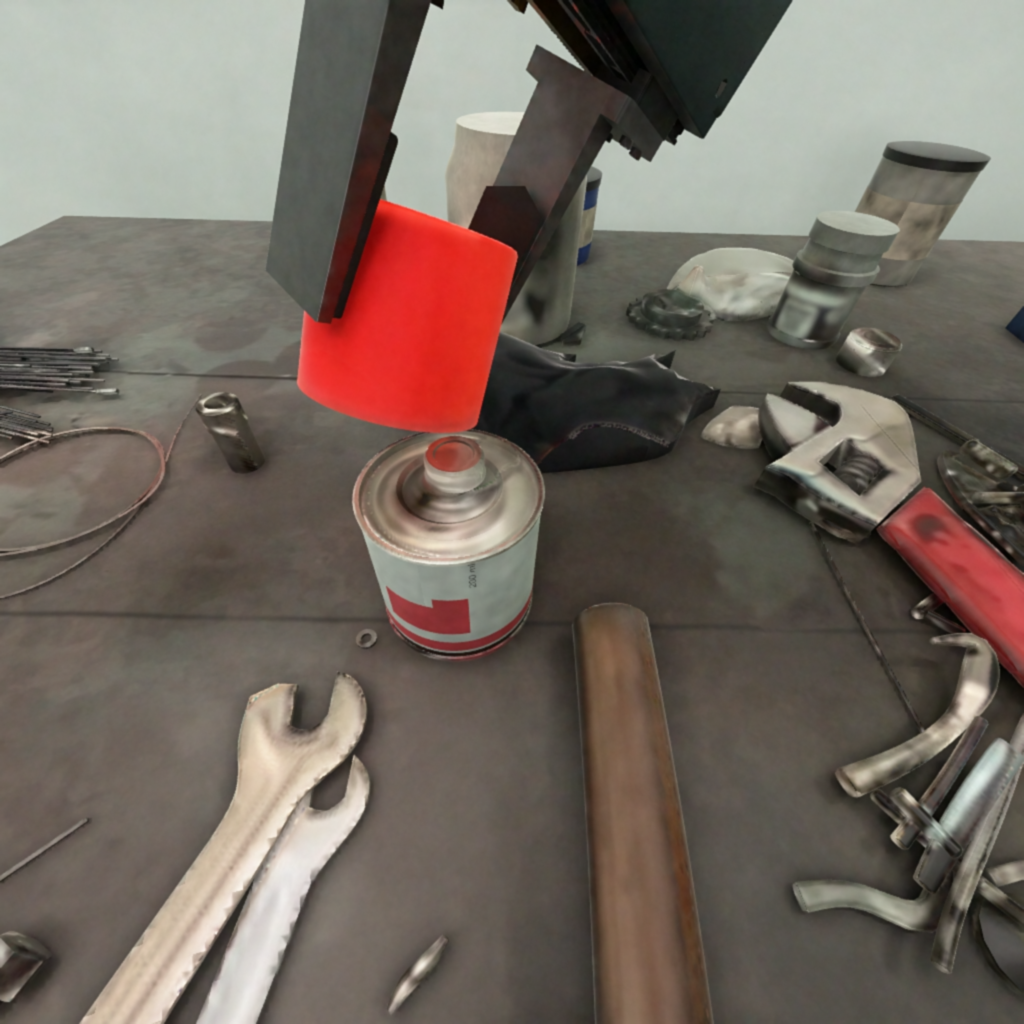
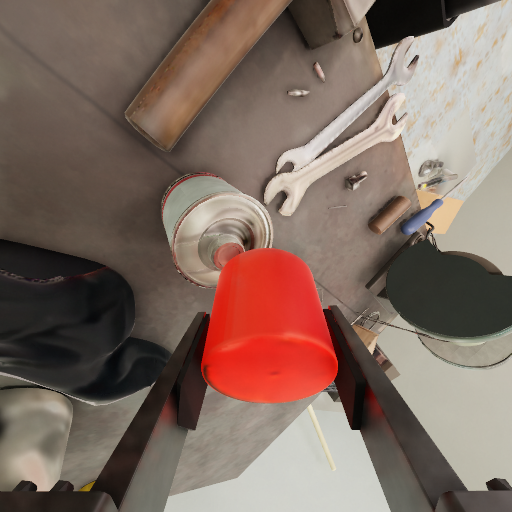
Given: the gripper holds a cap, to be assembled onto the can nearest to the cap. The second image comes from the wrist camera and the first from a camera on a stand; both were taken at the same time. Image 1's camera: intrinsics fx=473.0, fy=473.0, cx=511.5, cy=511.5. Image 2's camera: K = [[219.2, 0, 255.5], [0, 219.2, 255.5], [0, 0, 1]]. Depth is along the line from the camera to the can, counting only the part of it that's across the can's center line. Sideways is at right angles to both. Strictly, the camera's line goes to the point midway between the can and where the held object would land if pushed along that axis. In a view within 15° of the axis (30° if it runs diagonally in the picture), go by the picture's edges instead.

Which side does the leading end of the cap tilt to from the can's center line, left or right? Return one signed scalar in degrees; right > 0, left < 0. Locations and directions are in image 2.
24.6
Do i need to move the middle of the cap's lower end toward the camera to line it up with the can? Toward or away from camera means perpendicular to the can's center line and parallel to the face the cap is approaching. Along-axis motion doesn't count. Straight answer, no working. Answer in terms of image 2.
yes
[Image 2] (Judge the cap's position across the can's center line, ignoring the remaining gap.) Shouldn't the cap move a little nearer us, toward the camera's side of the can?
Yes
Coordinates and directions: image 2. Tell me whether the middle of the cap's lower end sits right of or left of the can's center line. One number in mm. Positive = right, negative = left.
6.4
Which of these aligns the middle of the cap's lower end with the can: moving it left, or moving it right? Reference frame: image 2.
left
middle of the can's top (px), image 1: (453, 453)
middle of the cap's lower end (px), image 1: (392, 398)
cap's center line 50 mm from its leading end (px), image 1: (423, 225)
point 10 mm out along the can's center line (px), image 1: (452, 431)
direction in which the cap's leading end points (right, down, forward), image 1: [-0.28, 0.86, 0.42]
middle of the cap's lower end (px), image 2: (265, 287)
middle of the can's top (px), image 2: (229, 256)
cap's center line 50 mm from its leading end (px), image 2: (268, 373)
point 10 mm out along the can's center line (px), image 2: (234, 264)
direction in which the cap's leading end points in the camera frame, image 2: [0.01, -0.58, 0.81]
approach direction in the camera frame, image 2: [-0.42, -0.46, 0.78]
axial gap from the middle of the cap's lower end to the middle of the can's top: 23.4 mm
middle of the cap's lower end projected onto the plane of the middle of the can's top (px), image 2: (249, 267)
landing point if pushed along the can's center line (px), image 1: (402, 454)
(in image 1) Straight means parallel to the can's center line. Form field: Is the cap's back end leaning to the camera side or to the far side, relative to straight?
The back end leans 18.5° to the far side.
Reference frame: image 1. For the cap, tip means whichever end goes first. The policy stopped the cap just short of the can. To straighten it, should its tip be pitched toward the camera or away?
Its tip should be pitched away from the camera.
